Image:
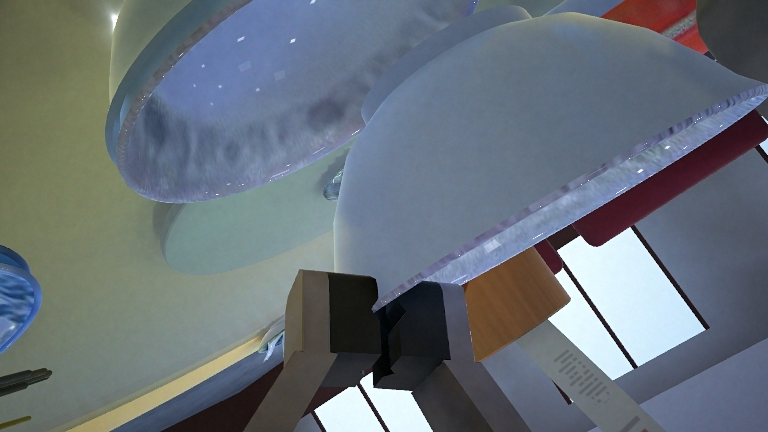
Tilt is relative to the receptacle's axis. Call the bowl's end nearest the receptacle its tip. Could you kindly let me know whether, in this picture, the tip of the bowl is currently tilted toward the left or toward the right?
The tip is tilted toward the right.

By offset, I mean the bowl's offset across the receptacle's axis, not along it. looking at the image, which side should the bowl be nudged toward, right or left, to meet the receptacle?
left

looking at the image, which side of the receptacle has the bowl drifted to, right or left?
right

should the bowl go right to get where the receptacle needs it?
no

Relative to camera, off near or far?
Near
